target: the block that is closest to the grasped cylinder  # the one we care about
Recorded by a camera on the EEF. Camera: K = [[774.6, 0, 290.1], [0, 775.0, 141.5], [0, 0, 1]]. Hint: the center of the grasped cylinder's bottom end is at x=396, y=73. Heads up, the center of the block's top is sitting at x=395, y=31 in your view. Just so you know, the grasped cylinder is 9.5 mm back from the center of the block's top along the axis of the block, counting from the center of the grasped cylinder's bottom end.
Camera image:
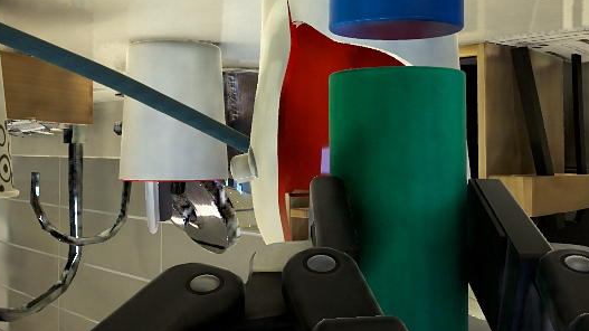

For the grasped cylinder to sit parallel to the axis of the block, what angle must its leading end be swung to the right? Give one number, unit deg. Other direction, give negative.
1
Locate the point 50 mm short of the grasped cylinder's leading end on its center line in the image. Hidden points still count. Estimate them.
x=398, y=302
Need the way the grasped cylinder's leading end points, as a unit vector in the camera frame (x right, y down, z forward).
[-0.01, -1.00, 0.02]
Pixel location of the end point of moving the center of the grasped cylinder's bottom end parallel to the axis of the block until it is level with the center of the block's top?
x=396, y=29
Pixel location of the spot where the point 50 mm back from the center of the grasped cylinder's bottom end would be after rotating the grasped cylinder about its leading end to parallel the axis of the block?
x=395, y=302
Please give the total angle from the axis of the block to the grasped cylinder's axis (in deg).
1°
